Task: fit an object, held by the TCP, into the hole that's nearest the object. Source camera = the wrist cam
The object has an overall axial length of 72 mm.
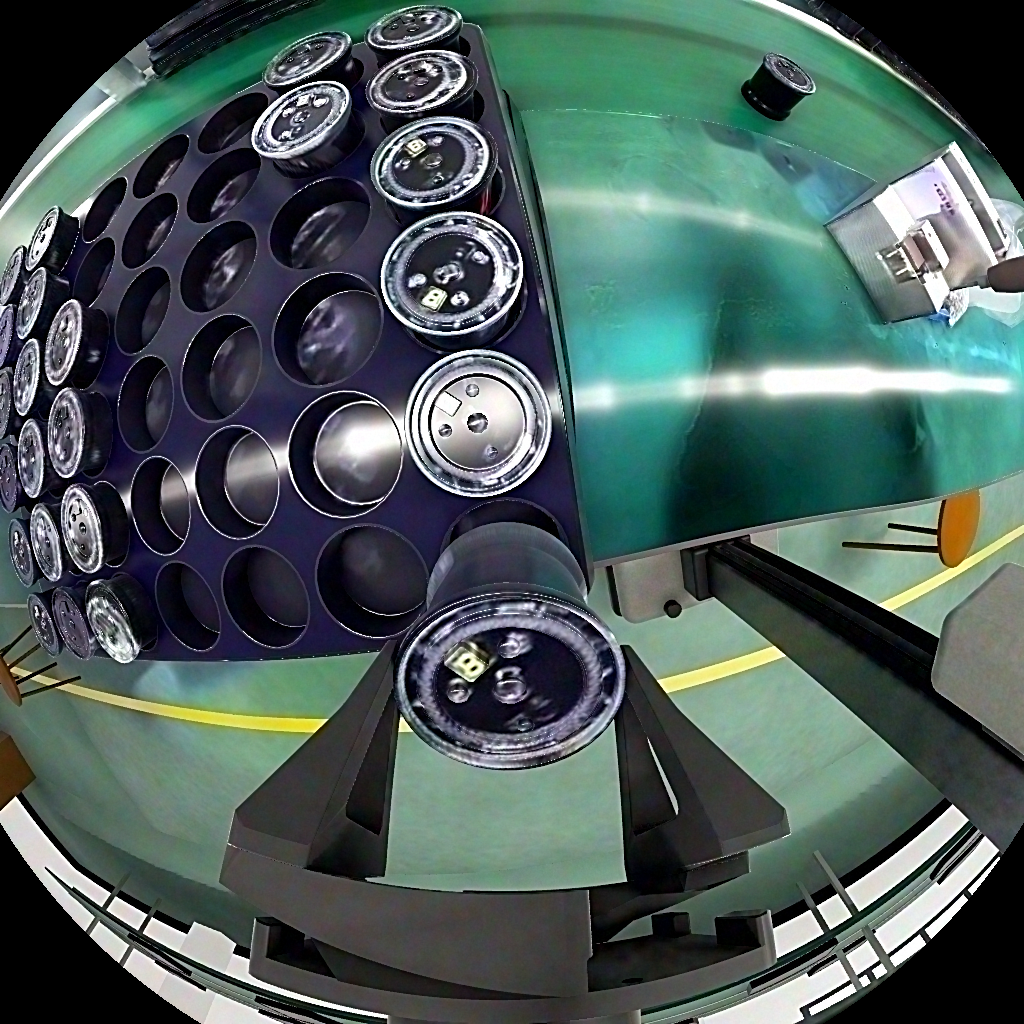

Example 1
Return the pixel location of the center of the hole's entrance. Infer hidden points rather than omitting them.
(505, 561)
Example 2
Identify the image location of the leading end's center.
(506, 595)
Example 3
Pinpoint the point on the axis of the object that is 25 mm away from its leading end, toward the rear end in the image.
(507, 622)
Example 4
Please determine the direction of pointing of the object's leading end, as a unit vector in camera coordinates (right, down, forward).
[-0.03, -0.24, 0.97]
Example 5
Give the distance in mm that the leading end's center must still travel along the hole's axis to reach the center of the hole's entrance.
54.6 mm
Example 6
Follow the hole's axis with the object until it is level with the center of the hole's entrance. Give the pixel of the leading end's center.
(505, 560)
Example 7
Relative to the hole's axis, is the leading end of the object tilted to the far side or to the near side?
near side
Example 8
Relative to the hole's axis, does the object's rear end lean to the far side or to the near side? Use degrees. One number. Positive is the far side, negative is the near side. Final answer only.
+4
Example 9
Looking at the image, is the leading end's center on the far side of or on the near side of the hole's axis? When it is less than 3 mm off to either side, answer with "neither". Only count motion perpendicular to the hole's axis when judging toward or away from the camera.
neither
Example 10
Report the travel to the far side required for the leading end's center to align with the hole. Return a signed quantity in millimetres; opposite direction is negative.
+0.4
